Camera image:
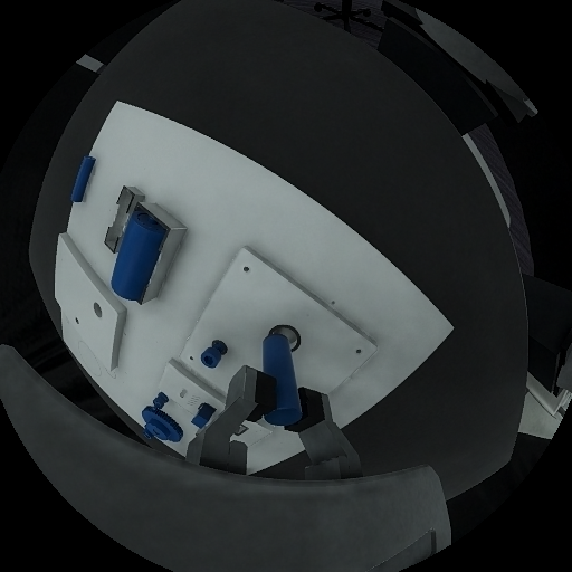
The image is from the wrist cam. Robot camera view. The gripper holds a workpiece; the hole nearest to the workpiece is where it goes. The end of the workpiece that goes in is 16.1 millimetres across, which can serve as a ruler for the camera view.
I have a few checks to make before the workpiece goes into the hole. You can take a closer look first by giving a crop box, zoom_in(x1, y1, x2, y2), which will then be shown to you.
zoom_in(160, 280, 320, 440)
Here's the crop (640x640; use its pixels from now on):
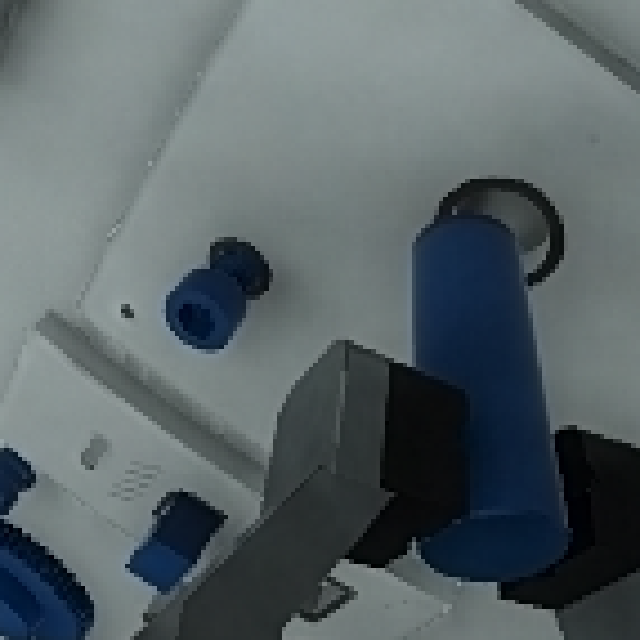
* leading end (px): (465, 252)
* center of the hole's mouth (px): (498, 236)
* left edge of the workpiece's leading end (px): (412, 244)
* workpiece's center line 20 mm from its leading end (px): (473, 352)
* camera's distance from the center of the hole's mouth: 14.0 cm
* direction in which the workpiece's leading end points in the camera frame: [-0.09, -0.43, 0.90]
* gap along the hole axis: 14.1 mm
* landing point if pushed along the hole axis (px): (481, 208)
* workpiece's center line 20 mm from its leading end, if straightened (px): (437, 331)

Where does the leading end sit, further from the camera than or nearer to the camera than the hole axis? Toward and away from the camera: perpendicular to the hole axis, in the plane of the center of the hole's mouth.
nearer

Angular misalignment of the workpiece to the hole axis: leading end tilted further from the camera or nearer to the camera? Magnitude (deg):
6 degrees nearer

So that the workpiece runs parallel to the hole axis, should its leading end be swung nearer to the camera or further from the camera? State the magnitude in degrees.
6 degrees further
